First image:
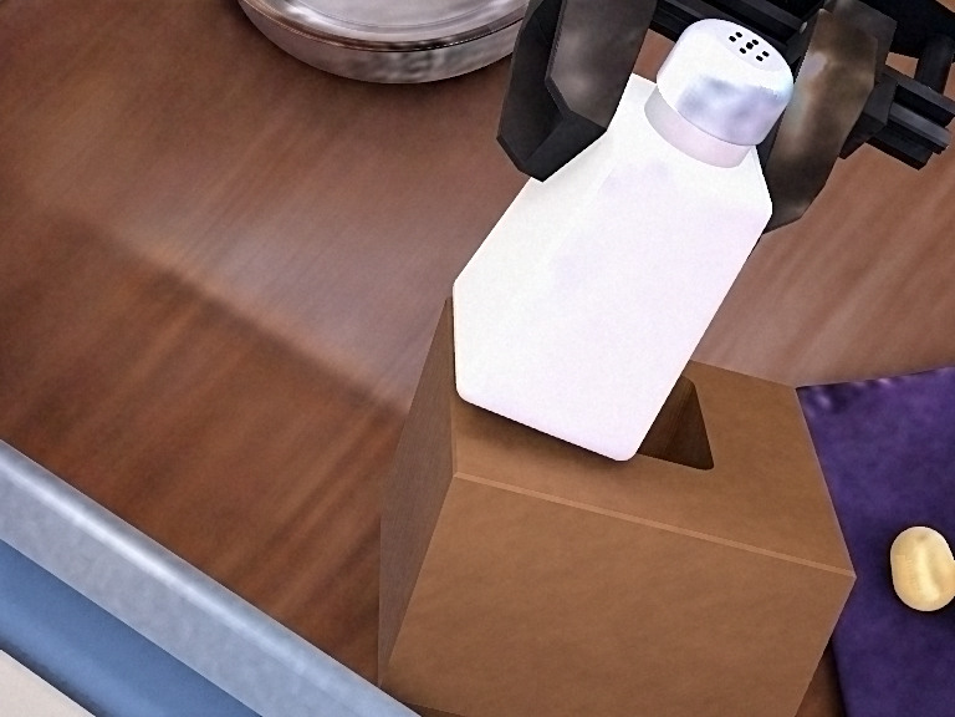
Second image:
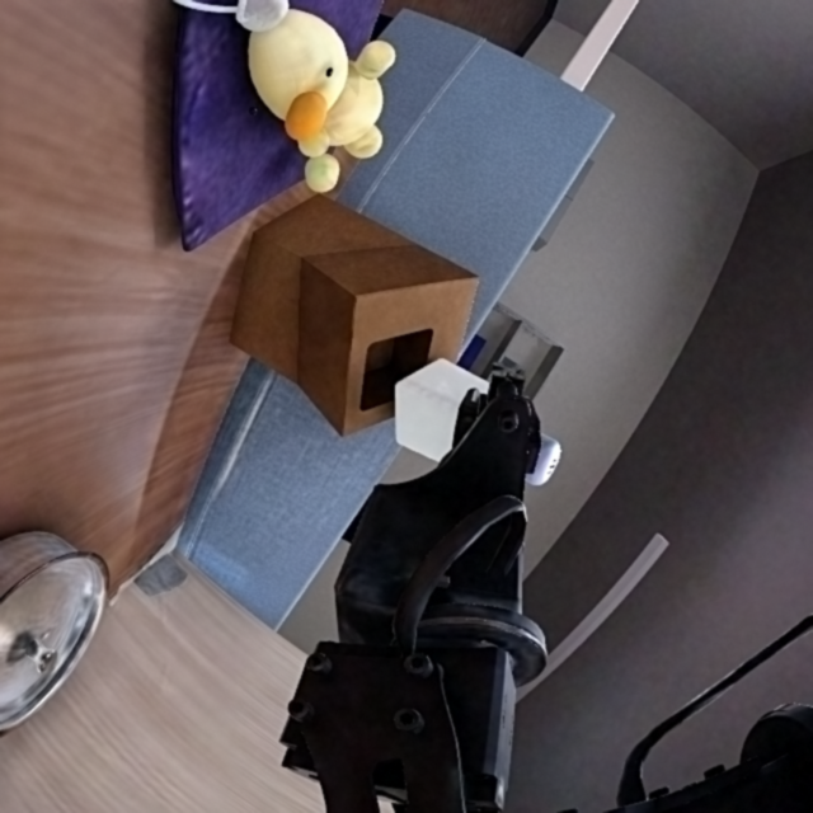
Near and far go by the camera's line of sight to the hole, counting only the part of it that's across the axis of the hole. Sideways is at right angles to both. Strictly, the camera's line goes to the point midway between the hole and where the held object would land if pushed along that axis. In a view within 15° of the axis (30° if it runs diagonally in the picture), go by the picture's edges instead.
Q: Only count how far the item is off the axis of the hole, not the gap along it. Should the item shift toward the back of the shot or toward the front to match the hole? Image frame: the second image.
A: Toward the front

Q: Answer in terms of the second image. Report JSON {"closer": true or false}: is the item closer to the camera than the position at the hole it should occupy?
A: {"closer": false}

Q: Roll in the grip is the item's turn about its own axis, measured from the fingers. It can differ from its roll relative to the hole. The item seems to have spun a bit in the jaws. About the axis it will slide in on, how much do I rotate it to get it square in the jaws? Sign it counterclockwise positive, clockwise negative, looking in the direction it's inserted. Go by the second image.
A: -7°

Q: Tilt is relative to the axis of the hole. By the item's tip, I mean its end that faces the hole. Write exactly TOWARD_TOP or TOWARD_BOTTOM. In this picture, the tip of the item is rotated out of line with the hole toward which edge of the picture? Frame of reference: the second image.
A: TOWARD_BOTTOM

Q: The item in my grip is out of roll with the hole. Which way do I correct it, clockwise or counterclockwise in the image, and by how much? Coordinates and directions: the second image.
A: Clockwise, by 4°.

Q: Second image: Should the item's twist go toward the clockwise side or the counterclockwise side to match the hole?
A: clockwise

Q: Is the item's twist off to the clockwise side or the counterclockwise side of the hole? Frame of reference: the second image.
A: counterclockwise

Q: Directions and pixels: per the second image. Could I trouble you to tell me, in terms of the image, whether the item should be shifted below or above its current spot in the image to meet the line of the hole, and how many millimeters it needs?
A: Above, 3.9 mm

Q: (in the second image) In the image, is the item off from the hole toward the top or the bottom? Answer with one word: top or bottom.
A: bottom
